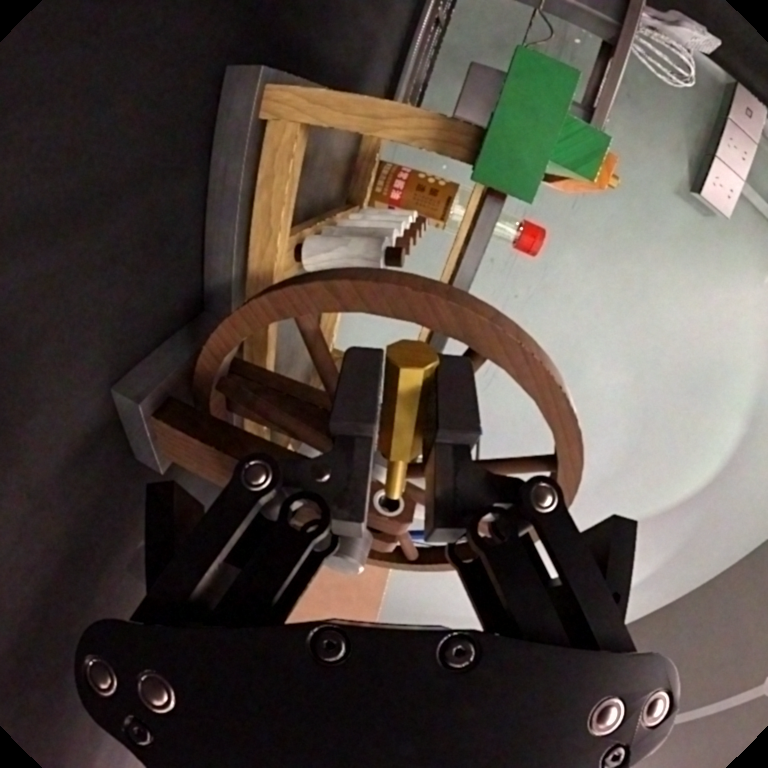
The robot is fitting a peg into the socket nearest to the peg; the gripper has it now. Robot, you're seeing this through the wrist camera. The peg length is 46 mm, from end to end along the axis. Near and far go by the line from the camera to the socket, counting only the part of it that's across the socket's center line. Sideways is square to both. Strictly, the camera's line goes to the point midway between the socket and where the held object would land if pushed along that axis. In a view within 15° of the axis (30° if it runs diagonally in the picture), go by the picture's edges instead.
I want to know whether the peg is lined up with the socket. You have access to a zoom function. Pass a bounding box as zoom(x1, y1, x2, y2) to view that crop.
zoom(340, 400, 480, 540)
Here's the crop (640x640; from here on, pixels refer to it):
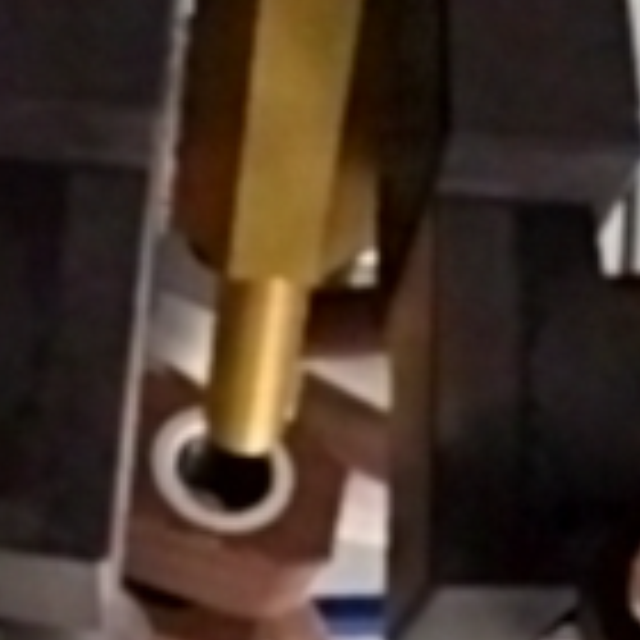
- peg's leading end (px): (242, 426)
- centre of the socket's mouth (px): (222, 468)
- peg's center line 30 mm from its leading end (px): (293, 68)
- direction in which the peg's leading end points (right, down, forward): [-0.06, 0.78, 0.62]
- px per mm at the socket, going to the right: 15.9
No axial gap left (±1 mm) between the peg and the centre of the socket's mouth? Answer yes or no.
no
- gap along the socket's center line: 5.1 mm
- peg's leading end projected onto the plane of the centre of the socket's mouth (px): (222, 468)
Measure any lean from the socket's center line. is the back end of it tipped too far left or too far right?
left
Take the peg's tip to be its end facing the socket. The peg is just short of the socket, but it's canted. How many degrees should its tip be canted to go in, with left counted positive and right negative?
+9°
